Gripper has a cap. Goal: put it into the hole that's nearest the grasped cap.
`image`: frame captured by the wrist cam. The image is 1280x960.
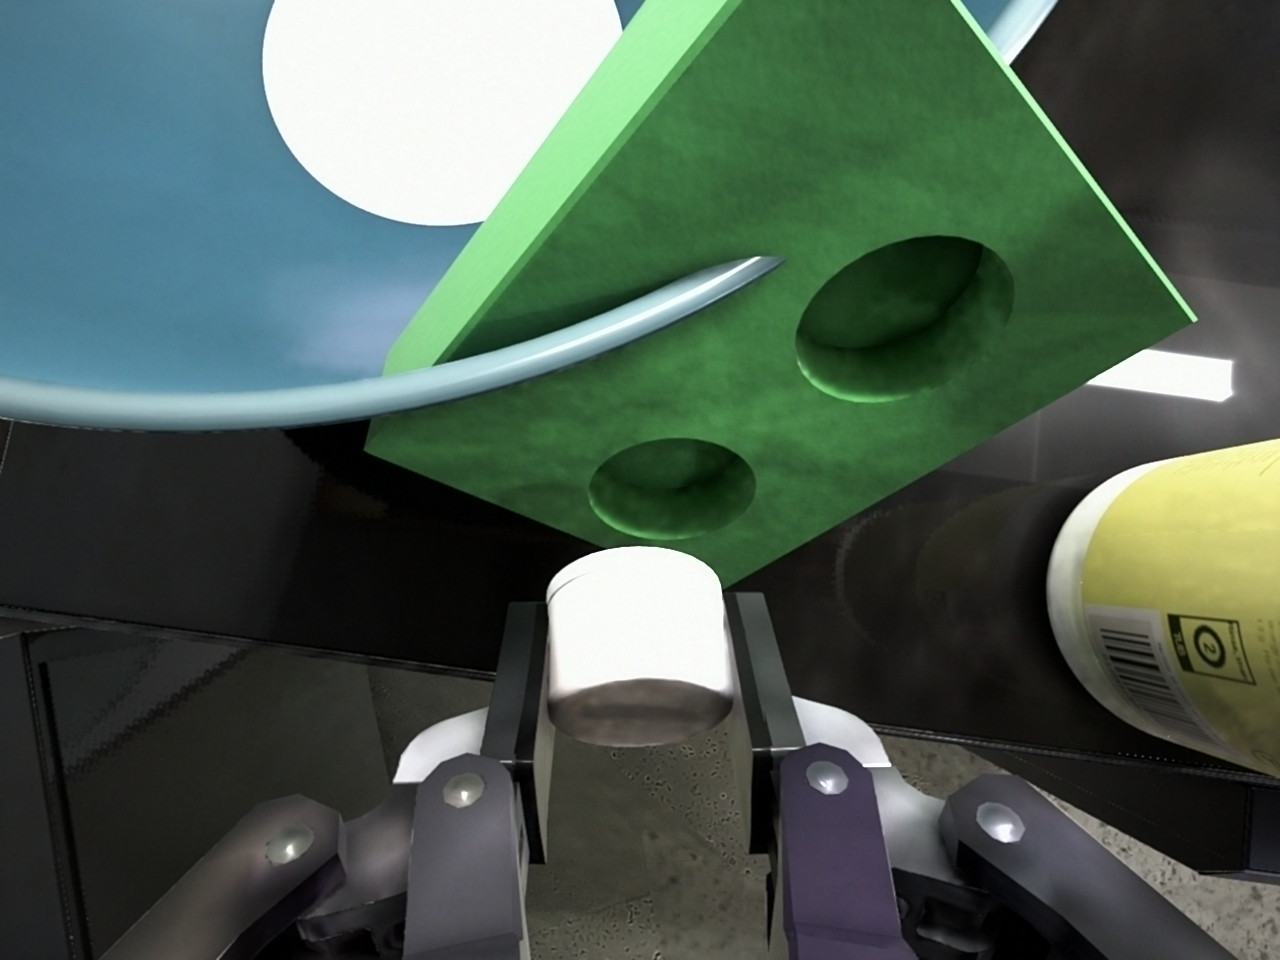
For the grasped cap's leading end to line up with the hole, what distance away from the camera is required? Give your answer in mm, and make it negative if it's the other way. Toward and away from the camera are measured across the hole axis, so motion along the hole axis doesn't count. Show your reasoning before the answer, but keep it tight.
Leading end at (634, 594), hole at (672, 493)
Gap along the axis ≈ 20.1 mm
Pushed straight in, it lands at (630, 504)
Its miss has a component of 8.0 px away from the camera
Scale that way ≈ 3.0 px/mm
Offset = 8.0 / 3.0 = 2.7 mm
Final answer: -2.7
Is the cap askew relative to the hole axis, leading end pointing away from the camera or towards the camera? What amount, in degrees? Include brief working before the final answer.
If it were straight, the cap would be seen about 61° from end-on
It's seen about 61° from end-on
Its back end leans 61 - 61 = 0°
Final answer: 0°
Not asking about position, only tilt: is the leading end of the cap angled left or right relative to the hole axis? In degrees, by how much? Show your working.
Leading end at (634, 594)
20 mm back along its center line: (640, 701)
If it were straight, that would be at (638, 702)
The difference has a component of 1.5 px right
At about 6.09 px/mm, that's 1.5 / 6.09 = 0.2 mm
Its back end leans asin(0.2 / 20) = 1° that way, so its leading end points left
Final answer: Left, 1°
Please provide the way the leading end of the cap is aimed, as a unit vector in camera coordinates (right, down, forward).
[-0.05, -0.78, 0.62]
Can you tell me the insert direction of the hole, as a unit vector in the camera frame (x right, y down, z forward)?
[-0.04, -0.79, 0.61]
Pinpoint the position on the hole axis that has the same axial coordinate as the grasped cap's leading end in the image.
(680, 584)
